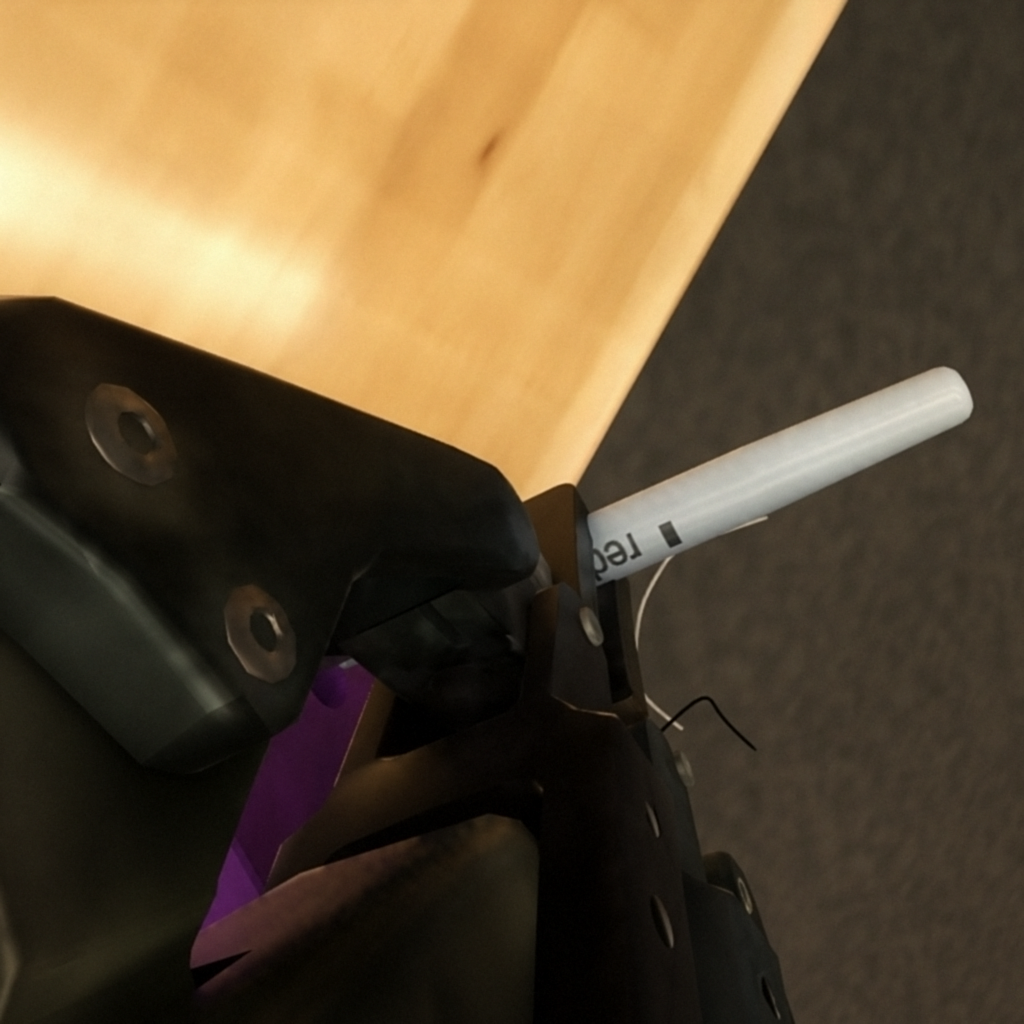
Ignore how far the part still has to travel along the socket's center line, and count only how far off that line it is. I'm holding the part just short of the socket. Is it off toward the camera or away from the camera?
It's off away from the camera.
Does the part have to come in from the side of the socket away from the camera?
Yes
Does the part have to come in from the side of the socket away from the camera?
Yes
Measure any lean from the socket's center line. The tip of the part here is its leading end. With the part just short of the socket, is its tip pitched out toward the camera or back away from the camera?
Back away from the camera
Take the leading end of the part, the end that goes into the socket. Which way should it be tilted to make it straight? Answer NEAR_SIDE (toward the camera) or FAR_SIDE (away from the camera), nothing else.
NEAR_SIDE
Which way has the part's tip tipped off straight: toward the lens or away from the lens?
Away from the lens, by 5.7°.
